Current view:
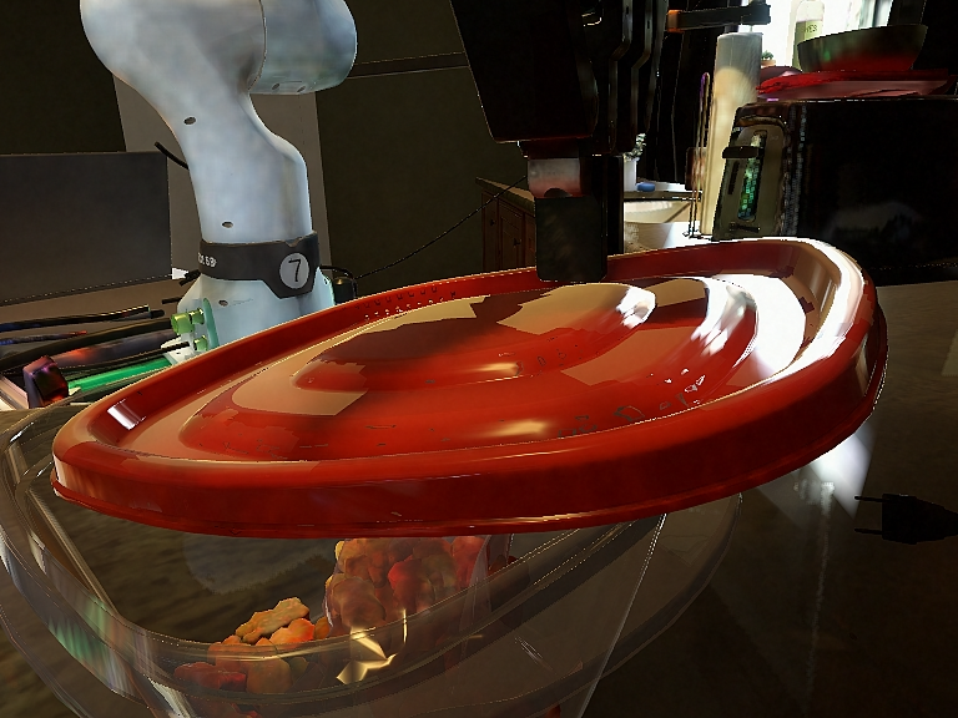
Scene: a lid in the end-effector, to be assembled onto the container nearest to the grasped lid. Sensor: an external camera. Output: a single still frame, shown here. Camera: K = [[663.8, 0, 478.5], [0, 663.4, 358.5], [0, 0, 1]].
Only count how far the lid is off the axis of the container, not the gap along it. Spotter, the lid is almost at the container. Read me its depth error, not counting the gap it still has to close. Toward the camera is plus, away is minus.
+8 mm
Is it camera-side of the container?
Yes.
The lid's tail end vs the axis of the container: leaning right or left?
Left
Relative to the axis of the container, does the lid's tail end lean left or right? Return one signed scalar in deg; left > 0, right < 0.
9
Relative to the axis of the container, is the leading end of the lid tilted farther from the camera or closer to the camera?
Closer
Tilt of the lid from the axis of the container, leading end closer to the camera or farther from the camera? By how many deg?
5° closer
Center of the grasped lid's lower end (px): [480, 350]
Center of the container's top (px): [359, 407]
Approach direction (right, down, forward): [0.03, 0.95, 0.31]
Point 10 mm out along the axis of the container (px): [356, 370]
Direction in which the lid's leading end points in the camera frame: [0.19, 0.95, 0.24]
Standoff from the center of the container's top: 16 mm
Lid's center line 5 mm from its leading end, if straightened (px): [479, 330]
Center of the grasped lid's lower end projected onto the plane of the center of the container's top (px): [481, 410]
